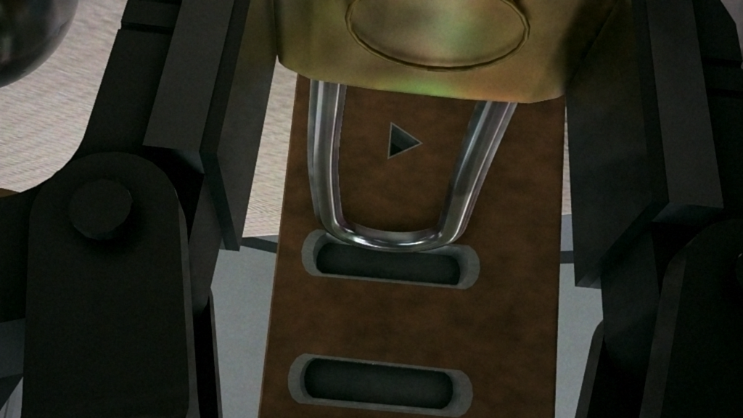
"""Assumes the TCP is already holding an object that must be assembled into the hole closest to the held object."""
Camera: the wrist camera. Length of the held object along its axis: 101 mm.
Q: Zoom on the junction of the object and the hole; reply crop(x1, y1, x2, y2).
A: crop(170, 0, 560, 390)
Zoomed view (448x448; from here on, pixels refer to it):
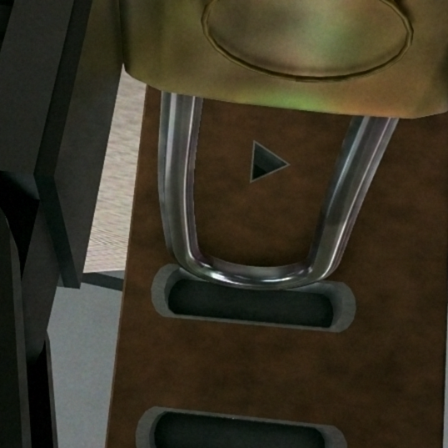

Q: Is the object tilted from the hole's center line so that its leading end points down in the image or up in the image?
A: down

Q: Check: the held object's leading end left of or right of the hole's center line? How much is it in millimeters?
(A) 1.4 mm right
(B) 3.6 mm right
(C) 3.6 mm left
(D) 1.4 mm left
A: D

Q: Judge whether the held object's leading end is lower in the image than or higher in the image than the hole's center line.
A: higher

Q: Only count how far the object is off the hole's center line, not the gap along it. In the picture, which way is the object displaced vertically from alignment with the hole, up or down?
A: Up

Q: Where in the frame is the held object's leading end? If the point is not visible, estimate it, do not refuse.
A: (247, 283)

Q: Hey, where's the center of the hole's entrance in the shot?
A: (253, 297)

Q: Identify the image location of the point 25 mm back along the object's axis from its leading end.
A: (260, 226)

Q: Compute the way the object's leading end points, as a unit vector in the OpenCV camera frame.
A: [-0.06, 0.42, 0.90]

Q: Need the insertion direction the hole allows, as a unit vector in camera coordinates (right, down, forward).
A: [-0.02, 0.21, 0.98]

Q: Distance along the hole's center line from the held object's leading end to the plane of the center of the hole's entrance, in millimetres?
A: Unclear when looking along the axis: about 2 to 19 mm. A side view would help.

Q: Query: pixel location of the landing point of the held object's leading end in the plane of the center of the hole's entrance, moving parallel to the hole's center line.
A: (246, 287)
